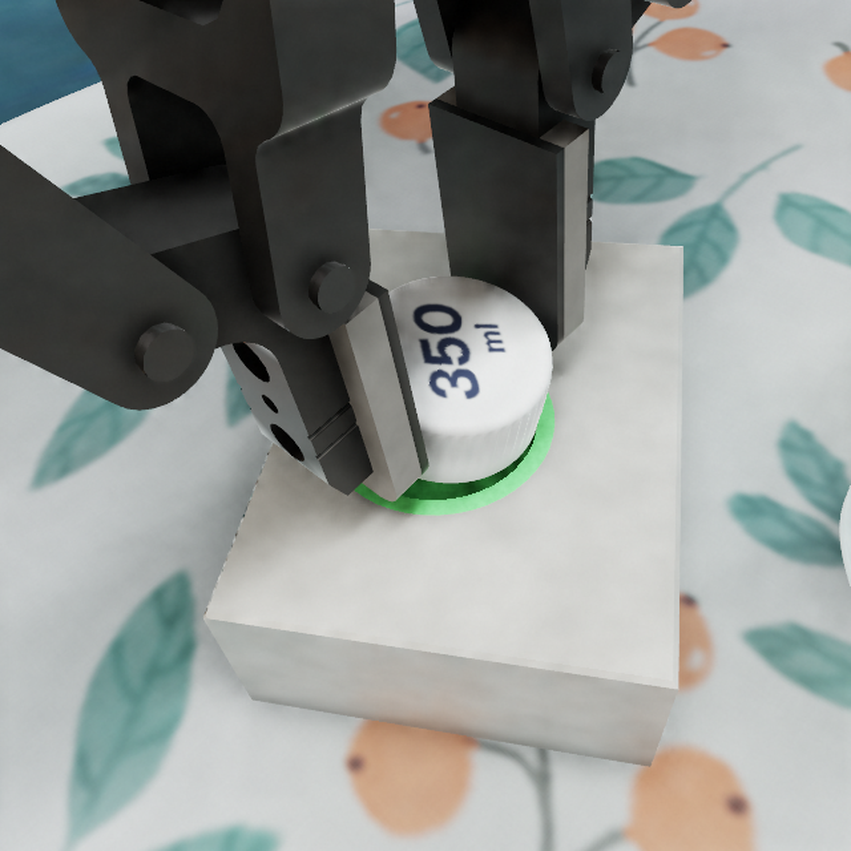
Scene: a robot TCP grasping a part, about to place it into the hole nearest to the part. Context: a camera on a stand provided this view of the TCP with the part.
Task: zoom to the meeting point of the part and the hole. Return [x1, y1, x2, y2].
[230, 250, 650, 670]
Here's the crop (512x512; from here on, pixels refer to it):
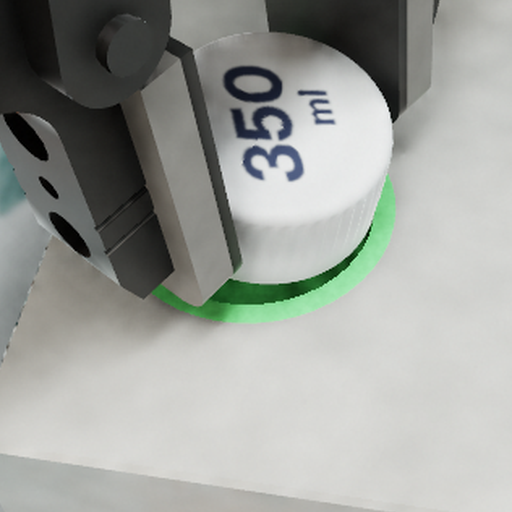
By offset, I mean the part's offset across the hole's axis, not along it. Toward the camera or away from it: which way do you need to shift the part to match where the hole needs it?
Away
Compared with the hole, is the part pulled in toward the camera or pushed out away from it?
Pulled in
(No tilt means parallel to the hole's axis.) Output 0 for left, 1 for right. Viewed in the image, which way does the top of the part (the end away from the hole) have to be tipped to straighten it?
0
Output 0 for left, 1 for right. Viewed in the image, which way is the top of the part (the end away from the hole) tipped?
1
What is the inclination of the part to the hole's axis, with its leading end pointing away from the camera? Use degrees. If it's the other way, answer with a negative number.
8
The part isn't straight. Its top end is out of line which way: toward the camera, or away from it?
toward
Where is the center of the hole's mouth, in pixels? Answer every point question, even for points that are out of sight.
(253, 205)
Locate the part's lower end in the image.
(263, 186)
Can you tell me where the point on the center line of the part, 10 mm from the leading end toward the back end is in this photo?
(269, 140)
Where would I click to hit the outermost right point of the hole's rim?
(373, 193)
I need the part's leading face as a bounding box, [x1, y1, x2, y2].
[151, 98, 375, 284]
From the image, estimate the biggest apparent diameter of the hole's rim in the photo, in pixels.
241 px
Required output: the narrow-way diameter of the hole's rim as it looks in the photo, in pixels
183 px
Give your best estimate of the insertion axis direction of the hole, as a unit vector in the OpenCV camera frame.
[0.08, 0.64, 0.76]
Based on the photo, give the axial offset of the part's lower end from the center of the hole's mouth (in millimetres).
5.0 mm
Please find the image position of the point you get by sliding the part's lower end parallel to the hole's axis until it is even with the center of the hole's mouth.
(266, 211)
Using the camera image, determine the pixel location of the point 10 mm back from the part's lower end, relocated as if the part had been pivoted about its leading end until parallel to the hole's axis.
(258, 133)
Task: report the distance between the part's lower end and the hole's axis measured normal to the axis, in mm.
2.0 mm
